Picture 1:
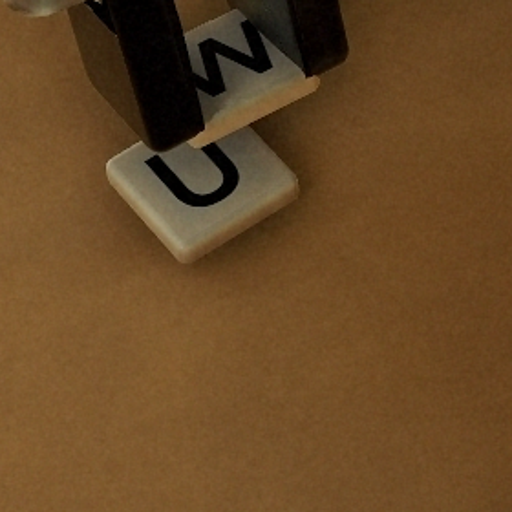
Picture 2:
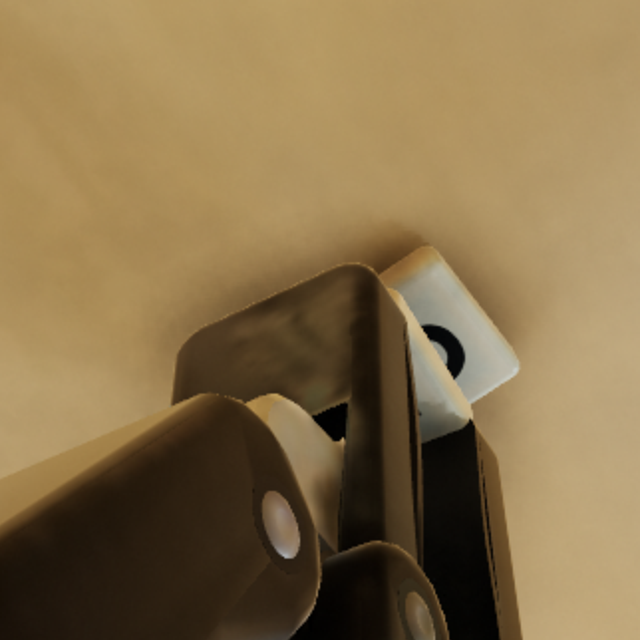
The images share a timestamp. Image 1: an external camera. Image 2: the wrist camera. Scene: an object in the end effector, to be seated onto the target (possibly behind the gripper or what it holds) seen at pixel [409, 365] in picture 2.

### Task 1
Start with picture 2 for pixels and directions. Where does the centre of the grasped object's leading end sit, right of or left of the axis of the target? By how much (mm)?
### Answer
6.0 mm left
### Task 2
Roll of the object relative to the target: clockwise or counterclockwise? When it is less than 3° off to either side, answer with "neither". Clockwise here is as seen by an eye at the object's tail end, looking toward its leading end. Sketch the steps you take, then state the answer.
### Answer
Across its leading end, its midline runs from [270, 407] to [437, 347]
Matched to the target, that would run from [275, 413] to [432, 340]
So it's rolled about 6° clockwise
So: clockwise
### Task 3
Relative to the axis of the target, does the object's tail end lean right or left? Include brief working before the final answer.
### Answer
Leading end at [351, 378]
10 mm back along its center line: [348, 448]
If it were straight, that would be at [371, 437]
The difference has a component of 25.4 px left
At about 10.57 px/mm, that's 25.4 / 10.57 = 2.4 mm
Its tail end leans asin(2.4 / 10) = 14° that way, so its leading end points right
So: left
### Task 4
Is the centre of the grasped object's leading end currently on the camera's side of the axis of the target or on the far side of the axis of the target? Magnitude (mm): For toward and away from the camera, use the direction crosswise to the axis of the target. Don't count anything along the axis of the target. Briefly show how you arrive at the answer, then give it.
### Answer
Picture 2: leading end at [351, 378], target at [409, 365]
Picture 1: leading end at [227, 86], target at [200, 169]
Let g be the gap along the axis, d the offset away from picture 2's camera, and s the offset to the right in picture 2
s ≈ -6.0 mm
In picture 2 it looks -0.9 mm out along the axis: 0.59 g + 0.8 d + 0.03 s = -0.9
In picture 1 it looks 5.0 mm across the axis (right is positive): -0.98 d + 0.18 s = 5.0
Solving: g = 7.2 mm, d = -6.2 mm
So: 6.2 mm to the camera's side
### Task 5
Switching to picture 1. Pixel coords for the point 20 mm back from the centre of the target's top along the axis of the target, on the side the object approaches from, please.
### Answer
[185, 70]
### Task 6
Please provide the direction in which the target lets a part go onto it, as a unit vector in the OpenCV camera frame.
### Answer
[0.12, 0.57, 0.81]
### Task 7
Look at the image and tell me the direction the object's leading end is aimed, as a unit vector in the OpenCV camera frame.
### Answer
[0.24, 0.72, 0.65]
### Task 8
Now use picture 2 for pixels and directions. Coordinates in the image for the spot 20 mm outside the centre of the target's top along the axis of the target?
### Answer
[454, 482]
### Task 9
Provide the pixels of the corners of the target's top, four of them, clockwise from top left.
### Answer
[286, 357], [437, 255], [527, 373], [383, 465]
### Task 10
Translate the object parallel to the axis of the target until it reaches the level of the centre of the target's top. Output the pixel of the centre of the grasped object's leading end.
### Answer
[339, 339]
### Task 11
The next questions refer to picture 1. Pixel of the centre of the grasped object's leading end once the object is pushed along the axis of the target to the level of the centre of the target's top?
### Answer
[232, 121]
